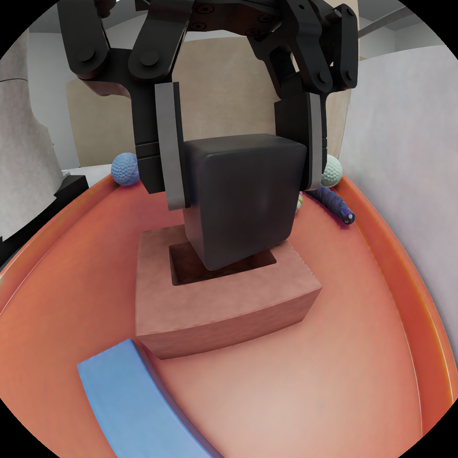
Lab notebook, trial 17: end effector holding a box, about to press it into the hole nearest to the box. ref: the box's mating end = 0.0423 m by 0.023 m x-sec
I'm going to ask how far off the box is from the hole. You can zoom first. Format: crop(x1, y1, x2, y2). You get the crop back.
crop(130, 120, 350, 340)
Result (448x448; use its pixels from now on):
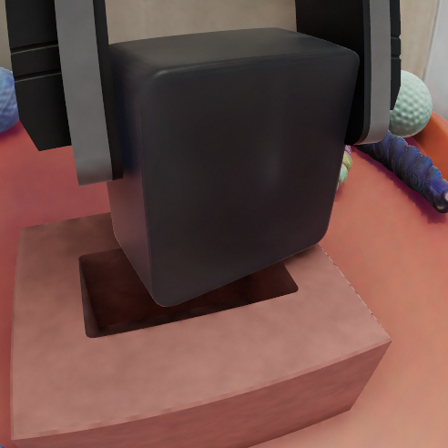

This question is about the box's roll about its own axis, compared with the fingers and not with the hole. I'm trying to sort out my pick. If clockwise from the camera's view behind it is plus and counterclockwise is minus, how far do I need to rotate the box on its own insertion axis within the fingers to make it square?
11°

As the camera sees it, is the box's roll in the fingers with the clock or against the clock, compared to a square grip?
against the clock

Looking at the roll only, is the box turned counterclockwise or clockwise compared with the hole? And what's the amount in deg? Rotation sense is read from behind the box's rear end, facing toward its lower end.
Counterclockwise, 13°

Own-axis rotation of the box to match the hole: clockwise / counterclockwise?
Clockwise

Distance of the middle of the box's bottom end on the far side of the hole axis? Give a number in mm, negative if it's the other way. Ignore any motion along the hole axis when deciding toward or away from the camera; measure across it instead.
7.1

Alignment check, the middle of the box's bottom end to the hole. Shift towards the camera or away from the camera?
Towards

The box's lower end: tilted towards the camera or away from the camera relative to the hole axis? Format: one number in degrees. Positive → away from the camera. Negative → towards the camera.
0

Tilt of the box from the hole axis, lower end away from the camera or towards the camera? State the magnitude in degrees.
0°

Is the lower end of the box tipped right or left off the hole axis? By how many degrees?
Left, 1°

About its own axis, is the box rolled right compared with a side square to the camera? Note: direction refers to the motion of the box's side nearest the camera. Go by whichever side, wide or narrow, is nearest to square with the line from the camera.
Yes
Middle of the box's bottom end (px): [222, 243]
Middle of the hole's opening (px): [183, 274]
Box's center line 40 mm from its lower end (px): [234, 59]
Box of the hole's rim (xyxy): [77, 222, 301, 339]
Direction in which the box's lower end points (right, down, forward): [-0.02, 0.79, 0.61]
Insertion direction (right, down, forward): [0.00, 0.80, 0.60]
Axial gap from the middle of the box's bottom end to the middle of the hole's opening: 2.5 mm
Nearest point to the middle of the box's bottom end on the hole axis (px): [183, 265]
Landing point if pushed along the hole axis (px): [222, 252]
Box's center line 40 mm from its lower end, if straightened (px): [229, 58]
